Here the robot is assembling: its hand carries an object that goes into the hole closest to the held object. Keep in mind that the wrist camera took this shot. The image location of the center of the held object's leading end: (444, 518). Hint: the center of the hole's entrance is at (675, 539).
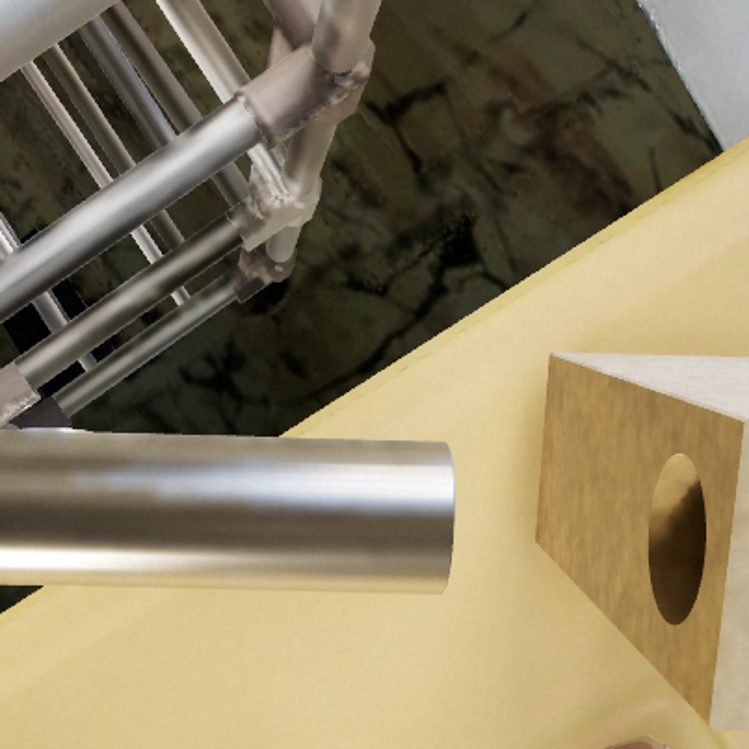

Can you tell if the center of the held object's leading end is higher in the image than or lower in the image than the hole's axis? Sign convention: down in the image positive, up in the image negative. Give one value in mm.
-2

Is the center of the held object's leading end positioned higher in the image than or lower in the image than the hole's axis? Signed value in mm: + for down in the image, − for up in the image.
-2

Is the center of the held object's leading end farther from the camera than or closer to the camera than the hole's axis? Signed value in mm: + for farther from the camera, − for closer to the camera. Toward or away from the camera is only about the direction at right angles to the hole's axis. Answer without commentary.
-2

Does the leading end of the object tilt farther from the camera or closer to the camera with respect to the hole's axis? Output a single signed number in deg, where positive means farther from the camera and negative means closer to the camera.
-1

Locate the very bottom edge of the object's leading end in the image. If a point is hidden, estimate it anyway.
(442, 595)

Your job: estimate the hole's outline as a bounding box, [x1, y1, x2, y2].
[648, 453, 706, 625]

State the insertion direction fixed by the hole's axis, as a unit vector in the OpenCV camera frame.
[1.00, 0.02, 0.03]

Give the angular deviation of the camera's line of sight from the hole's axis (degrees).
71

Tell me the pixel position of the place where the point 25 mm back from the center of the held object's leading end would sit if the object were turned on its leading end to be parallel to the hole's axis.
(267, 514)

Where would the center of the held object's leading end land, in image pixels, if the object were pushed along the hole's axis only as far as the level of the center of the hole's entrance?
(680, 523)

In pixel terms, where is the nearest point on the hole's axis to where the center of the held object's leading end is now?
(442, 534)
